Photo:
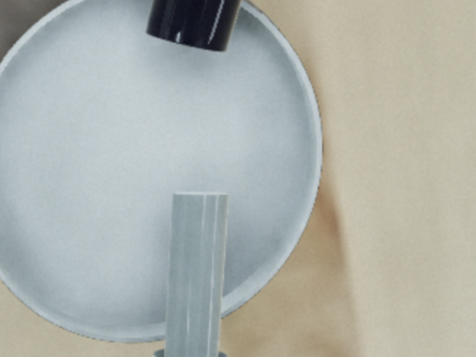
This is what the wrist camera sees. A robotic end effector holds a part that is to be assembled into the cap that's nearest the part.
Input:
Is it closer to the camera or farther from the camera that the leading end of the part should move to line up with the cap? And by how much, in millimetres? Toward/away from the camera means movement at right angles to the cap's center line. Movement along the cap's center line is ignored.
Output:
Hard to tell from this view: somewhere between 5 mm closer and 11 mm farther. A closer look or another angle would help.
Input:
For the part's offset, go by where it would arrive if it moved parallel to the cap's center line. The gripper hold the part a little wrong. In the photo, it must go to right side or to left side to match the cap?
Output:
Left side
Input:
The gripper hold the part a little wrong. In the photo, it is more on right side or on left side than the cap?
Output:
Right side
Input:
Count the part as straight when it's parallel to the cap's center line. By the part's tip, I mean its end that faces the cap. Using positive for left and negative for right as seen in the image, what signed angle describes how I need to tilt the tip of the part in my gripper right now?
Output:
-13°
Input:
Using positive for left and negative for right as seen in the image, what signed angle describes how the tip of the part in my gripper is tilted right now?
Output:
13°
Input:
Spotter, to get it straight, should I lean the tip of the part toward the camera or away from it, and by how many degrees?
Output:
Toward the camera, 8°
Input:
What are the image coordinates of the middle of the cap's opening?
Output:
(185, 43)
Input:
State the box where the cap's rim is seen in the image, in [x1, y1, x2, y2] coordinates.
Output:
[152, 35, 218, 51]
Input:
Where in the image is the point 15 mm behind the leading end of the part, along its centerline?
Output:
(194, 286)
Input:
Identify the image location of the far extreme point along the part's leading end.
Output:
(200, 191)
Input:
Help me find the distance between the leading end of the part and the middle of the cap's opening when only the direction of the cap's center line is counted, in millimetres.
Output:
21
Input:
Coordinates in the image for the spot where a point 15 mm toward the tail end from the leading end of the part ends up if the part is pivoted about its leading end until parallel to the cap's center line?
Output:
(174, 281)
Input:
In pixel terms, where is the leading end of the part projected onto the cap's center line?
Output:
(149, 177)
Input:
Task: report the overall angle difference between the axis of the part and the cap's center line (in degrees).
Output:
15
